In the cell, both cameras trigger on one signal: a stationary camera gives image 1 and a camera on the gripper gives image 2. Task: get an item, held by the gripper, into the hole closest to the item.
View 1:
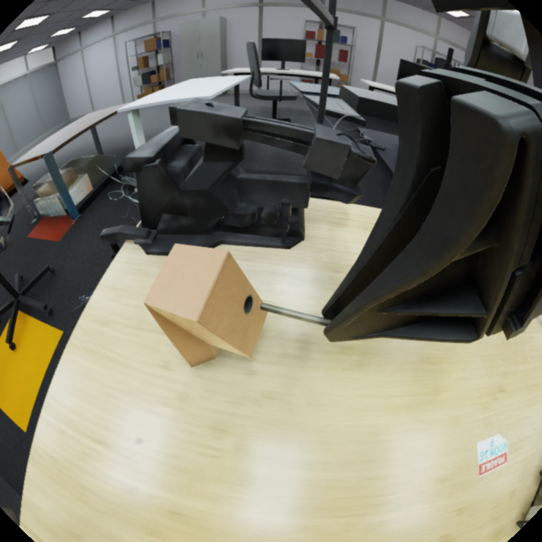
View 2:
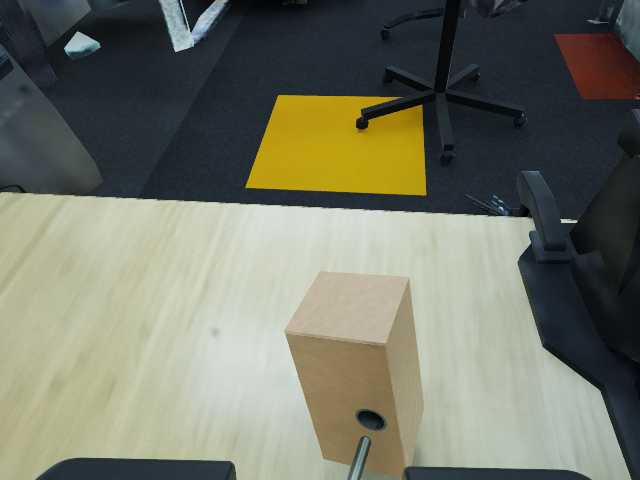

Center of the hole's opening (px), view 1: (248, 304)
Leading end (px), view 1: (261, 306)
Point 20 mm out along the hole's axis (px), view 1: (280, 311)
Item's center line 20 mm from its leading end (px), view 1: (294, 314)
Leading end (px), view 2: (366, 438)
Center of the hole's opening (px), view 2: (370, 420)
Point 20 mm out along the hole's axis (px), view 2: (354, 469)
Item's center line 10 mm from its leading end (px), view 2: (358, 464)
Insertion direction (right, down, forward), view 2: [0.36, -0.54, 0.77]
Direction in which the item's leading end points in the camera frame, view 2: [0.35, -0.60, 0.72]
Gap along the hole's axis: 0.81 cm
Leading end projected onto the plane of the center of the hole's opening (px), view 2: (372, 419)
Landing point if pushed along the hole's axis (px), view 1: (248, 303)

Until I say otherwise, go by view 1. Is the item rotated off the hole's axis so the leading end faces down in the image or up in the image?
Up

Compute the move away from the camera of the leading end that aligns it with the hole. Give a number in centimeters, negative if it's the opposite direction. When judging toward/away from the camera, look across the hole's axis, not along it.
0.02

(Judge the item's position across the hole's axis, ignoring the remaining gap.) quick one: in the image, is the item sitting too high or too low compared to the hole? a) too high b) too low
a

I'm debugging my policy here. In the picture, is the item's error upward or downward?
Upward

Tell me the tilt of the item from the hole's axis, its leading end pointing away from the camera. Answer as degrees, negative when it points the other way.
-3.7

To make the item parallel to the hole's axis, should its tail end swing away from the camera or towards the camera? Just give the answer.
Towards
